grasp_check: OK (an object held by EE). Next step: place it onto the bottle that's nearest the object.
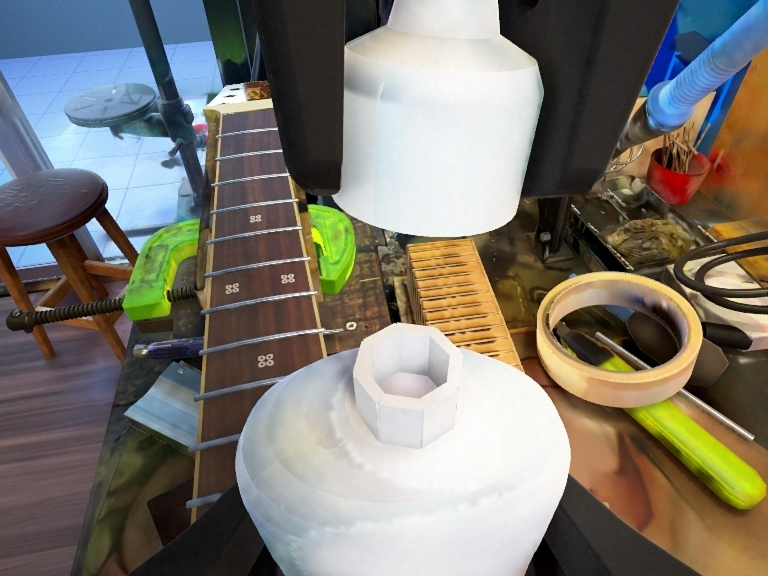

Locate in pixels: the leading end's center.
(423, 192)

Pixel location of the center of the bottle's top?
(408, 363)

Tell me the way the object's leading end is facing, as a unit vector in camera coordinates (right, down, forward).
[-0.07, 0.83, 0.56]

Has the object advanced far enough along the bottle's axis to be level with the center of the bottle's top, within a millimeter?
No

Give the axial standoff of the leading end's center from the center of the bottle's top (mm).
19.6

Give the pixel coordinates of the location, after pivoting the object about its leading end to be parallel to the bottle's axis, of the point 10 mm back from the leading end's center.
(427, 79)

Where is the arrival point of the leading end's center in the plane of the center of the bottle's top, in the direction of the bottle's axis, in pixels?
(419, 337)

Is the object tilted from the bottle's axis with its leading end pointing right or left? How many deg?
5° left

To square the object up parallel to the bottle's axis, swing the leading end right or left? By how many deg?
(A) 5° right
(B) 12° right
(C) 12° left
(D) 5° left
A

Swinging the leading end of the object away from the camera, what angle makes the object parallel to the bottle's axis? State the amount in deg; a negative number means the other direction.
+10

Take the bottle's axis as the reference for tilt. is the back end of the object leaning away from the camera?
yes

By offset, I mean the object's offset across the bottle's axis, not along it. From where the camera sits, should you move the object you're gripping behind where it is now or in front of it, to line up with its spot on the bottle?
In front

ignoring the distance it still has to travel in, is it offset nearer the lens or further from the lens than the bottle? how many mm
further from the lens, 3.8 mm

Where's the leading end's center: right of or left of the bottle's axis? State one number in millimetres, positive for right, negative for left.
+1.2

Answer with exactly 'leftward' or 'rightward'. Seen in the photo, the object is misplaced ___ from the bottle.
rightward

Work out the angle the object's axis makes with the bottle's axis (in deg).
11
